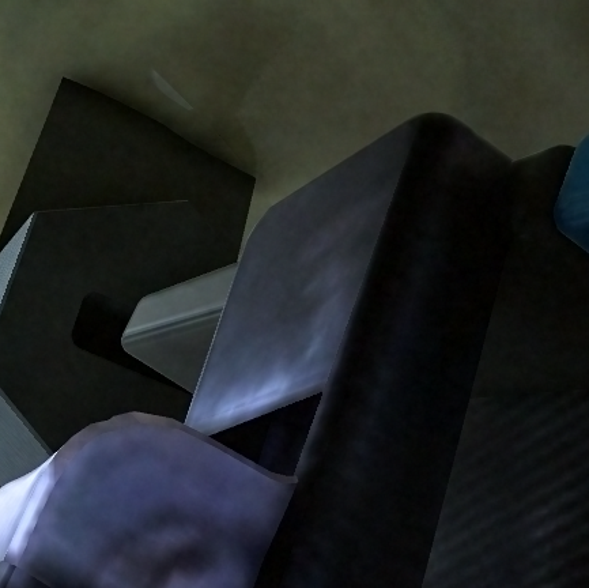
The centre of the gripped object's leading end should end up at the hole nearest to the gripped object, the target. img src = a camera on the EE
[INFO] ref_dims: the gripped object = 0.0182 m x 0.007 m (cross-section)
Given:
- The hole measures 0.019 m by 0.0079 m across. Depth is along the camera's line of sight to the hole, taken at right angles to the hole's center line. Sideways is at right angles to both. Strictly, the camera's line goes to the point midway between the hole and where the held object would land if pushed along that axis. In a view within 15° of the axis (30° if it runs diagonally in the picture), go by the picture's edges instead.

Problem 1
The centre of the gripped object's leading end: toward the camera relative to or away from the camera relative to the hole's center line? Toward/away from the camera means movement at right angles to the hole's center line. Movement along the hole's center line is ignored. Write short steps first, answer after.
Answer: Leading end at [193, 362], hole at [145, 344]
Gap along the axis ≈ 19.5 mm
Pushed straight in, it lands at [128, 398]
Its miss has a component of 42.1 px toward the camera
Scale that way ≈ 7.18 px/mm
Offset = 42.1 / 7.18 = 5.9 mm
So: toward

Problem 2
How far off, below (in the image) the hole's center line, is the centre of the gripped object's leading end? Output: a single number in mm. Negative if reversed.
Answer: +4.8

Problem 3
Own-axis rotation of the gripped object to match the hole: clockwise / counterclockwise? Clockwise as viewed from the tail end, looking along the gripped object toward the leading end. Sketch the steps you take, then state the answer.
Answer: Across its leading end, its midline runs from [180, 390] to [206, 334]
Matched to the hole, that would run from [183, 392] to [203, 332]
So it's rolled about 7° clockwise
So: counterclockwise

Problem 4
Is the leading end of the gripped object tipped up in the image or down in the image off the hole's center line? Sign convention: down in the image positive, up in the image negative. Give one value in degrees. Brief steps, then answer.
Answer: Leading end at [193, 362]
50 mm back along its center line: [530, 288]
If it were straight, that would be at [496, 195]
The difference has a component of 97.0 px down in the image
At about 14.73 px/mm, that's 97.0 / 14.73 = 6.6 mm
Its tail end leans asin(6.6 / 50) = 8° that way, so its leading end points up in the image
So: -8

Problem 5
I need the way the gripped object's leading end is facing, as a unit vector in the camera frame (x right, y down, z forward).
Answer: [-0.40, 0.16, 0.90]

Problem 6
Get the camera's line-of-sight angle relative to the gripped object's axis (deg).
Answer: 28
